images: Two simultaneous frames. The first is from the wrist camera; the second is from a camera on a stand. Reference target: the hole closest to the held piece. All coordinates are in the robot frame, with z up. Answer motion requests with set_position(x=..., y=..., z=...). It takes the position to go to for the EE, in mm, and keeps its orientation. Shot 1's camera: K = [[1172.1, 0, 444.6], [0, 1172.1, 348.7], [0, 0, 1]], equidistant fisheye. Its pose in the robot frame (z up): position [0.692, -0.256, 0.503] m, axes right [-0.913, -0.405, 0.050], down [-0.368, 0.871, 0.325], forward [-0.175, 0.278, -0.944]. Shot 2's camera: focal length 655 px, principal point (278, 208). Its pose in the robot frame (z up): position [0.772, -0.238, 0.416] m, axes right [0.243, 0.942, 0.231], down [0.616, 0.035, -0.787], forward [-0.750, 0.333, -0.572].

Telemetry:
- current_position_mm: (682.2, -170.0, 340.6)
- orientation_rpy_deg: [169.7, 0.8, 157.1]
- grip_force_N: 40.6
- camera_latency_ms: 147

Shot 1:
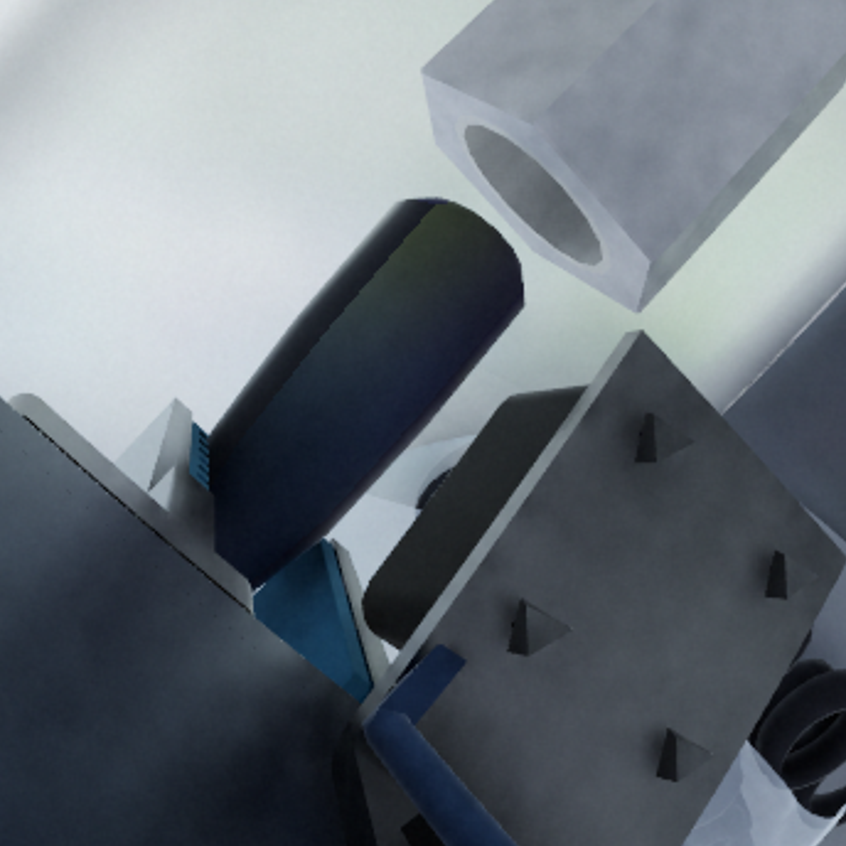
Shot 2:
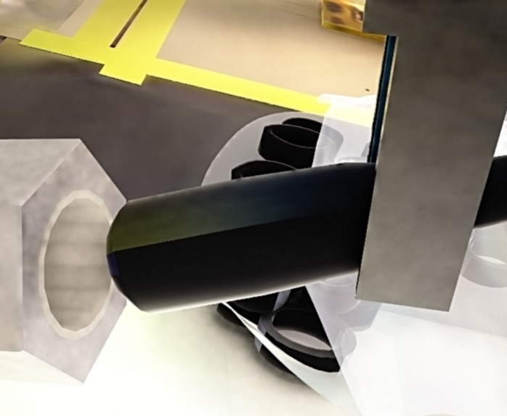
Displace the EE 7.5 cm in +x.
set_position(x=757.2, y=-170.0, z=340.6)

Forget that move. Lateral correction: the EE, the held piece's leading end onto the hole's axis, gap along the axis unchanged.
set_position(x=680.3, y=-167.7, z=336.8)
